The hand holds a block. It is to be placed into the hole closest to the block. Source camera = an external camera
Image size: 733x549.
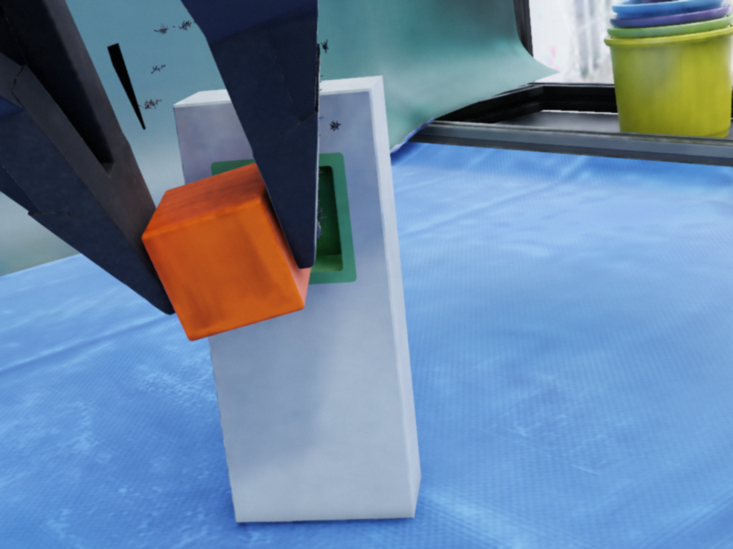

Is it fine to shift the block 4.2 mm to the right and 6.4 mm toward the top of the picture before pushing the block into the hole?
Not yet. That move goes the wrong way. Swing the block's tail end 5° to the left and 9° toward the top of the picture, pivoting on its leading end. Turn it 12° clockwise, as seen from its tail end. Shift the block 4.2 mm to the right and 6.4 mm toward the bottom of the picture. Then slide it straight in.

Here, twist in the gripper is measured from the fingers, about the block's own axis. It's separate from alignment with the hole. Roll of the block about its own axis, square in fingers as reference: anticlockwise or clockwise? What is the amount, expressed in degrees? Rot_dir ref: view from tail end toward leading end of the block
1° anticlockwise
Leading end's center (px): x=240, y=224
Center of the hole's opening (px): x=284, y=222
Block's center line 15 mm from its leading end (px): x=230, y=253
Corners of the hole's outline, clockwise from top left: x=224, y=173, x=331, y=165, x=343, y=270, x=238, y=277
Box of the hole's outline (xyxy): [224, 165, 343, 277]
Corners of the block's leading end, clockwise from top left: x=163, y=190, x=273, y=155, x=314, y=257, x=208, y=289
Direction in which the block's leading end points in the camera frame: [0.03, -0.44, 0.90]
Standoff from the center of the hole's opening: 27.1 mm
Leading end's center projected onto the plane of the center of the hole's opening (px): x=266, y=196
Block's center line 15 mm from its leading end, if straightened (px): x=222, y=242
